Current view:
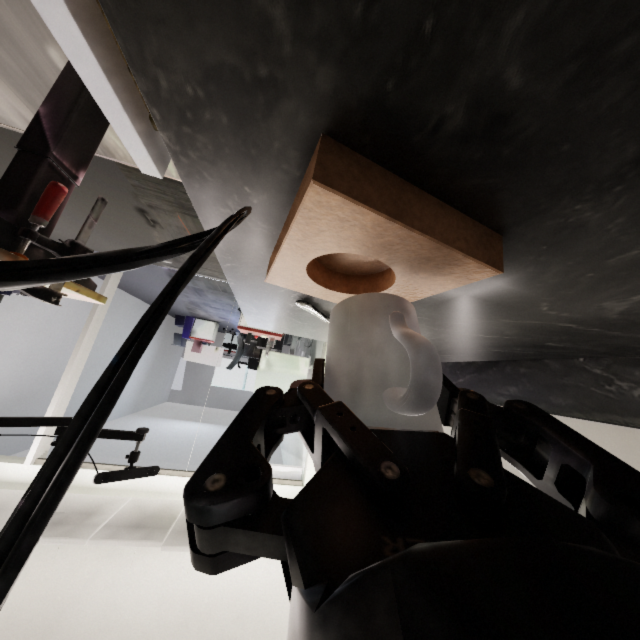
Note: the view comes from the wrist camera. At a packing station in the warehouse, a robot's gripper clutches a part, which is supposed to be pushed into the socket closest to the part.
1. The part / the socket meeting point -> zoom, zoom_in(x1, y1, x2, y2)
zoom_in(270, 150, 570, 450)
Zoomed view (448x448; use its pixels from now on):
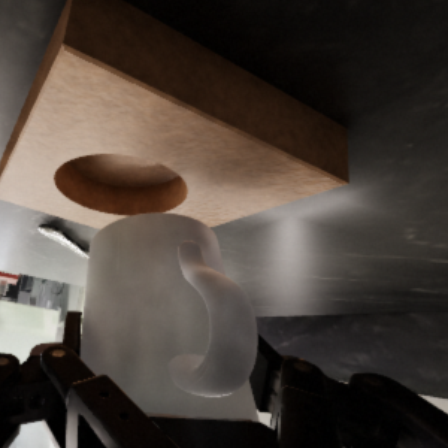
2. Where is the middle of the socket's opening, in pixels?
[118, 190]
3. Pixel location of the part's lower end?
[151, 246]
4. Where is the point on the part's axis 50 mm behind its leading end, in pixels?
[156, 342]
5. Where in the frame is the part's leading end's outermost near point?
[157, 210]
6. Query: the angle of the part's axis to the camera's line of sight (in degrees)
59.9 degrees
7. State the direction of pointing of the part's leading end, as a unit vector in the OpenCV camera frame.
[0.06, -0.87, 0.48]
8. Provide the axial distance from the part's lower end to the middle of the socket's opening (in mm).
27.7 mm
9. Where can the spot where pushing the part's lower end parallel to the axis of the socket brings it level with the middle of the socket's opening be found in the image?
[156, 198]
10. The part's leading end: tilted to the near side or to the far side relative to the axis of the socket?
Far side
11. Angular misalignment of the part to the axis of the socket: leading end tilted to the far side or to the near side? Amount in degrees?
Far side, 13.9 degrees
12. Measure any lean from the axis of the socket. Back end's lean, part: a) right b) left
a
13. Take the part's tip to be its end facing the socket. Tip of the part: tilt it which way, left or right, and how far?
7.4° to the right
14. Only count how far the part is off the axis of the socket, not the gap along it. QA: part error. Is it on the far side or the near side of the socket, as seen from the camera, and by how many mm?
Far side, 5.0 mm
